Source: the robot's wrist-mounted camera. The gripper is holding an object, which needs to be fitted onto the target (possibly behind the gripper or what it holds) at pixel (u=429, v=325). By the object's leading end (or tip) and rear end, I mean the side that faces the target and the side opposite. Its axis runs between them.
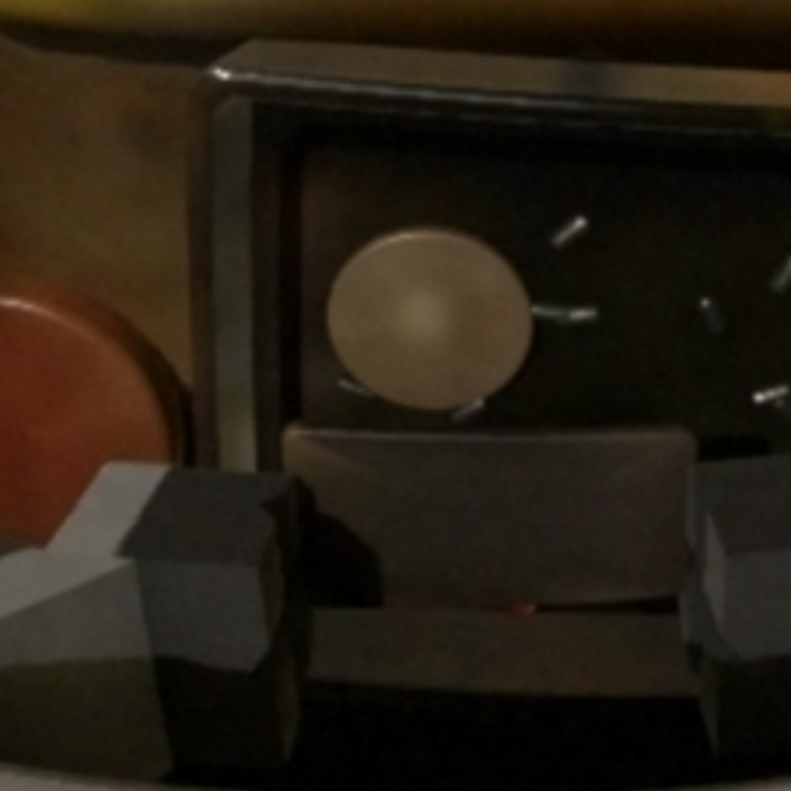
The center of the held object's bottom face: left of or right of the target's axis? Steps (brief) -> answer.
Leading end at (494, 509), target at (429, 325)
Gap along the axis ≈ 27.3 mm
Pushed straight on, it lands at (497, 344)
Its miss has a component of 68.5 px right
Scale that way ≈ 10.32 px/mm
Offset = 68.5 / 10.32 = 6.6 mm
=> Right
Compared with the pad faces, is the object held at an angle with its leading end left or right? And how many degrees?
Hard to tell from this view: probably between 7 degrees left and 25 degrees right. I'd look again from closer, or from another side.
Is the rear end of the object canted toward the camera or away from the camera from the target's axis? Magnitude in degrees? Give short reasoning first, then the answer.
If it were straight, the object would be seen about 37° from end-on
It's seen about 29° from end-on
Its rear end leans 37 - 29 = 8° toward the camera, so its leading end points away from the camera
=> Toward, 8 degrees
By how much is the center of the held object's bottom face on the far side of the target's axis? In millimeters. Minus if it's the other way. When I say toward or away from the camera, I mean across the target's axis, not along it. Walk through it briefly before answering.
Leading end at (494, 509), target at (429, 325)
Gap along the axis ≈ 27.3 mm
Pushed straight on, it lands at (497, 344)
Its miss has a component of 13.6 px away from the camera
Scale that way ≈ 8.87 px/mm
Offset = 13.6 / 8.87 = 1.5 mm
=> 1.5
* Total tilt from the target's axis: 8 degrees
